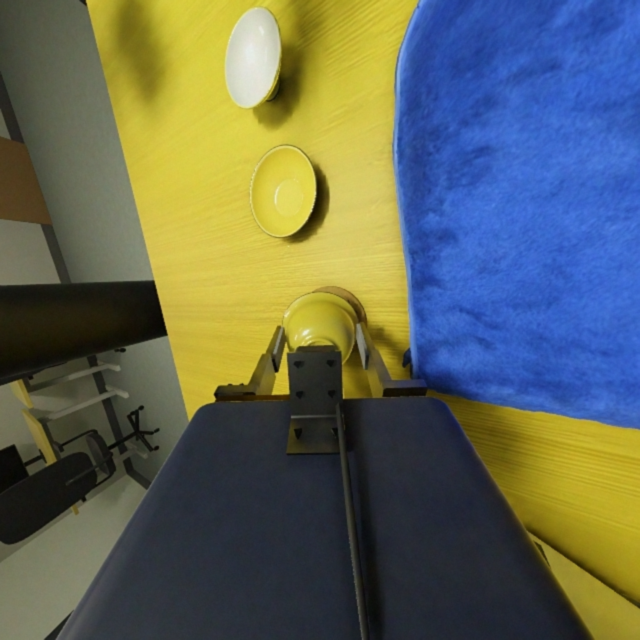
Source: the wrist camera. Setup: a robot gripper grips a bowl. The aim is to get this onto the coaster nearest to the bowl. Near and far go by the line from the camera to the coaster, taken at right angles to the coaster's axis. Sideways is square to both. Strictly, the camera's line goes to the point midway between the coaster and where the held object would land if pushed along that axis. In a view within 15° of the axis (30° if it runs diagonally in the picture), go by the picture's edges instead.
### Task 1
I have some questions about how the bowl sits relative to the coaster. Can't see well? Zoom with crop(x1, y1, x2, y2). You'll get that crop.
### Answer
crop(250, 270, 380, 400)
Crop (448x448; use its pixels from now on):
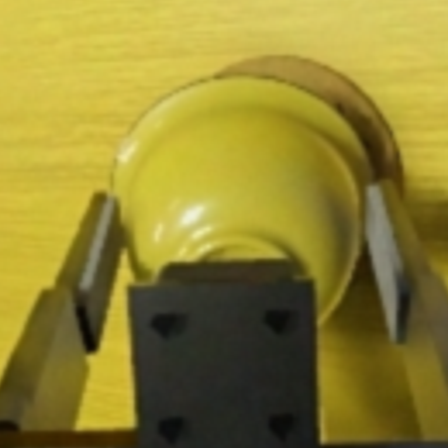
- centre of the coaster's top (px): [276, 183]
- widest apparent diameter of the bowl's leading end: 265 px
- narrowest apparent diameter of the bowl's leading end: 238 px
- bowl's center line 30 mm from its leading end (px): [241, 245]
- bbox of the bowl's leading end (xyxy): [110, 73, 375, 312]
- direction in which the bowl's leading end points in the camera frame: [0.02, -0.40, 0.92]
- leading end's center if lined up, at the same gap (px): [245, 201]
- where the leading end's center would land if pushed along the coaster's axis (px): [274, 183]
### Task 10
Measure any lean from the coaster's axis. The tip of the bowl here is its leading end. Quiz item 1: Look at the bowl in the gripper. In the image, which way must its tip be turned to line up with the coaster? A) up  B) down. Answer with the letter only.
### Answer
B
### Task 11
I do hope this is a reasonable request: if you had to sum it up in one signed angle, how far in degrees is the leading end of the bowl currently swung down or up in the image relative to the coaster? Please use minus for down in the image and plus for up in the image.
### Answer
+22°
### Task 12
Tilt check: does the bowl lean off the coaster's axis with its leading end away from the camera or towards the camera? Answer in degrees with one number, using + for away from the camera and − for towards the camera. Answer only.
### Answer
+16
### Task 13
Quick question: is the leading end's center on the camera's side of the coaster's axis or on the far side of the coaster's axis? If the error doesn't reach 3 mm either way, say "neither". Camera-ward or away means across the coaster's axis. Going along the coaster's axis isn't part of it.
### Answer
neither
